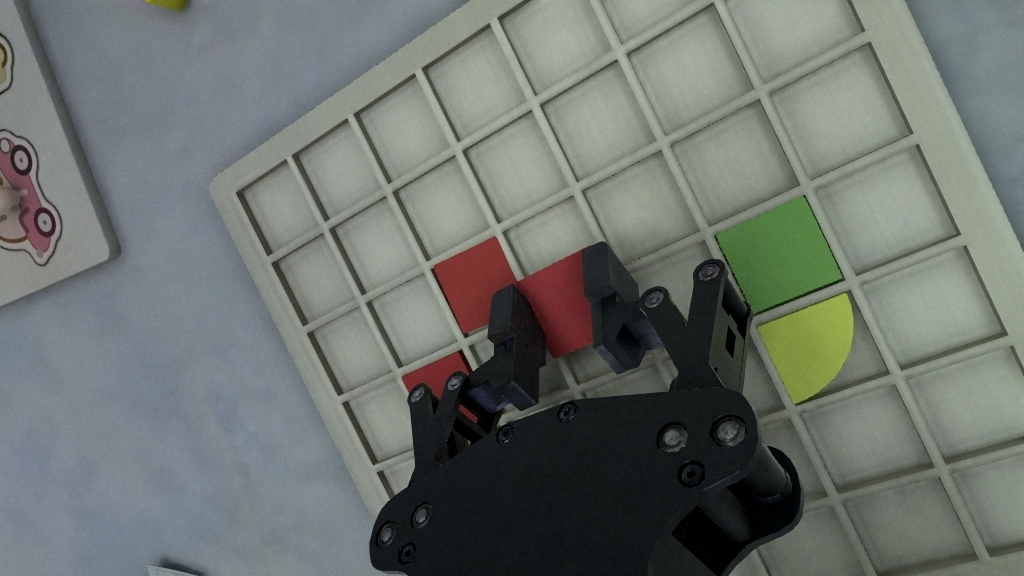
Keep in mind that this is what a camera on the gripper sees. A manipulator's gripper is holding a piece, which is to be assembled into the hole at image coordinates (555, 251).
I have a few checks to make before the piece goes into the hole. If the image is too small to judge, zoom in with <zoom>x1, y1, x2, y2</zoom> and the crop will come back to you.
<zoom>450, 150, 730, 430</zoom>
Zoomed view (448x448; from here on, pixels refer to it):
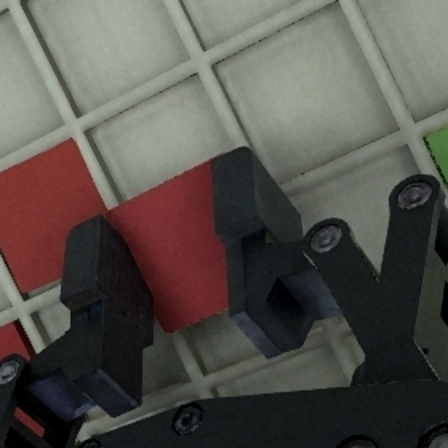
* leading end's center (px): (197, 242)
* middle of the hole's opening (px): (168, 162)
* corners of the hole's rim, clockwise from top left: (82, 131), (197, 71), (258, 195), (140, 249)
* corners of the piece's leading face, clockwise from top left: (109, 209), (226, 150), (291, 278), (171, 329)
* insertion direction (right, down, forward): [0.31, -0.18, 0.93]
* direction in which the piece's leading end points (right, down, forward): [0.37, -0.22, 0.91]
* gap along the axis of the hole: 14.7 mm
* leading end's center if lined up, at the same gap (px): (149, 172)
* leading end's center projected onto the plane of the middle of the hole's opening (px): (213, 227)
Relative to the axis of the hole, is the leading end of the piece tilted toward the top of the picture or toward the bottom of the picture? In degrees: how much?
up, 2°
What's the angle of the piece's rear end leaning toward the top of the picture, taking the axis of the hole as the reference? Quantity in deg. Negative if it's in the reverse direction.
-2
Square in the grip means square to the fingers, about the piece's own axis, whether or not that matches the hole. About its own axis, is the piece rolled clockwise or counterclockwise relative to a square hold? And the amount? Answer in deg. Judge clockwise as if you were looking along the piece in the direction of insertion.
counterclockwise, 1°
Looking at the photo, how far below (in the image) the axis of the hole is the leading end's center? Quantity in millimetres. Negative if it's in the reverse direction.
+12.6
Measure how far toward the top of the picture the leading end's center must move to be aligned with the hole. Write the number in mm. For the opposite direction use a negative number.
+12.6
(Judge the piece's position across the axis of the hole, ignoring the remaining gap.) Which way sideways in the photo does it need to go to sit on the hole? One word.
left
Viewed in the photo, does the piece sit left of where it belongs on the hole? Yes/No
No
